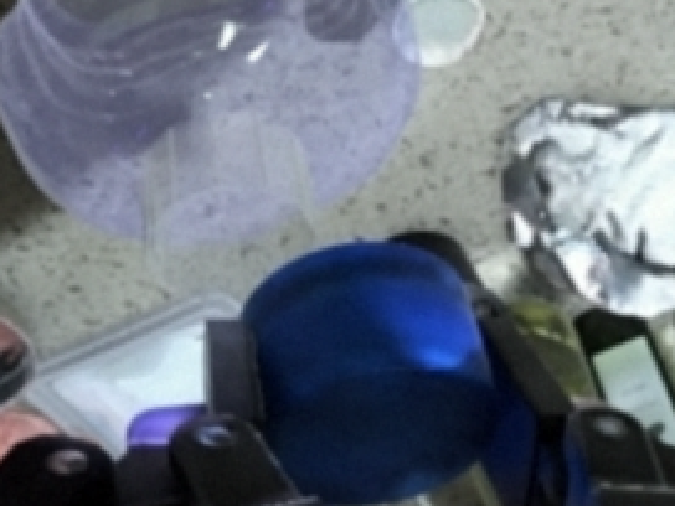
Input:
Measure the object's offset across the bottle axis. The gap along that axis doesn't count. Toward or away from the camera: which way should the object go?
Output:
Away from the camera
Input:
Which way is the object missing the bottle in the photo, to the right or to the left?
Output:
It's missing it to the right.
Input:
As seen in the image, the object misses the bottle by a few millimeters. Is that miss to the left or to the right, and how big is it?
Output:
To the right, 20 mm
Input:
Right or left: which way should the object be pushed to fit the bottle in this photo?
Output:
It should be pushed to the left.
